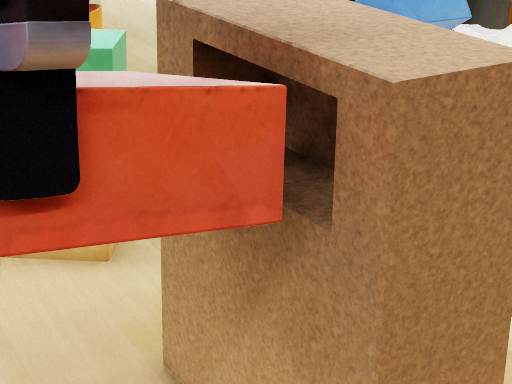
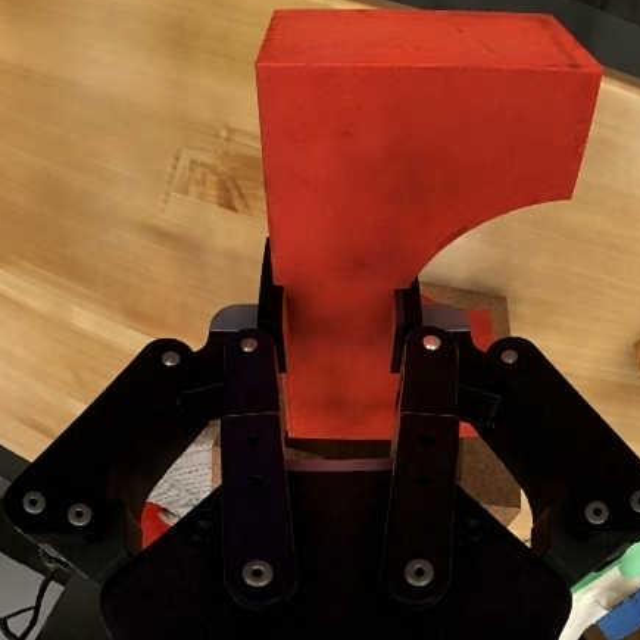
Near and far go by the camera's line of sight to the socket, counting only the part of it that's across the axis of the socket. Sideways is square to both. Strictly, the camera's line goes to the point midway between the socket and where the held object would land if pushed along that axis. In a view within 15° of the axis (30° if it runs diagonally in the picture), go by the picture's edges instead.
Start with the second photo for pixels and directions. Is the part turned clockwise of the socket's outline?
No.
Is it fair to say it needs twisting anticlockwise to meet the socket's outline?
No
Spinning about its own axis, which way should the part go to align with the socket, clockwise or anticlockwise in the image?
It should go clockwise.
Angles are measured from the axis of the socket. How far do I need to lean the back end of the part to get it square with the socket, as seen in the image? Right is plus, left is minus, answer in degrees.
5°
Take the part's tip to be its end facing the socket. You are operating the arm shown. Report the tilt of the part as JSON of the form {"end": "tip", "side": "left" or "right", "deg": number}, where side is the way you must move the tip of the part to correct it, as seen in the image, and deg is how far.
{"end": "tip", "side": "left", "deg": 5}
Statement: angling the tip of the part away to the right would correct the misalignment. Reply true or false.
false
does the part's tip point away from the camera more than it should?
yes
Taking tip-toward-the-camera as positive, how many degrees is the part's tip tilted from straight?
-10 degrees
